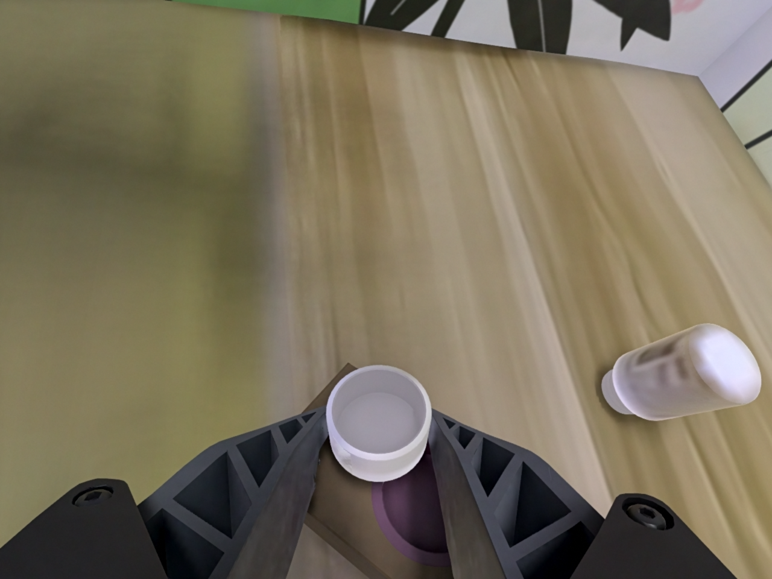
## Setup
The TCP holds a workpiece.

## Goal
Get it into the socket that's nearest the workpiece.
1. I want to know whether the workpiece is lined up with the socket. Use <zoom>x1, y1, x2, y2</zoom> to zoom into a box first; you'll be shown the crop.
<zoom>250, 269, 560, 579</zoom>
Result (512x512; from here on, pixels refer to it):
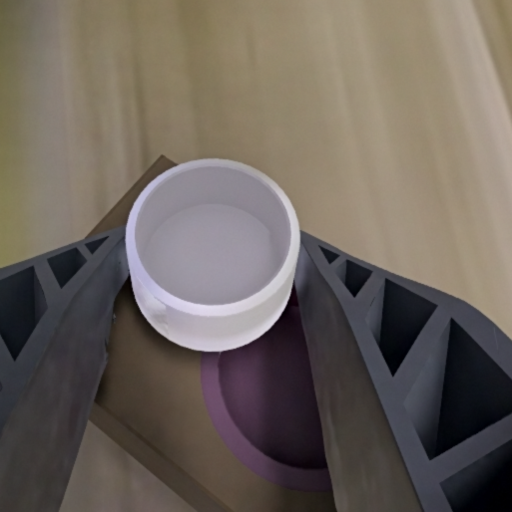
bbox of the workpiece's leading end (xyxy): [131, 201, 292, 353]
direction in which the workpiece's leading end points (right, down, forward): [-0.02, 0.72, 0.70]
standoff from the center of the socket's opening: 12 mm
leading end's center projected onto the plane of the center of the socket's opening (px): (208, 301)
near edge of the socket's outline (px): (283, 464)

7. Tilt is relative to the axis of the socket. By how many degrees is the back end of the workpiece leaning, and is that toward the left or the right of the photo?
3°, toward the left.
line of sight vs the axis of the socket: 21°
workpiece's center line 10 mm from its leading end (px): (212, 241)
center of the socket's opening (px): (303, 369)

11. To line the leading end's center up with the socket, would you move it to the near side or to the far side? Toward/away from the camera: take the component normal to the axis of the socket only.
near side

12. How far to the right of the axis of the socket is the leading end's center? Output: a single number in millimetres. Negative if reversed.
-19
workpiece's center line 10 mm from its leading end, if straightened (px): (216, 242)
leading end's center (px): (212, 271)
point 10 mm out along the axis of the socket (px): (312, 348)
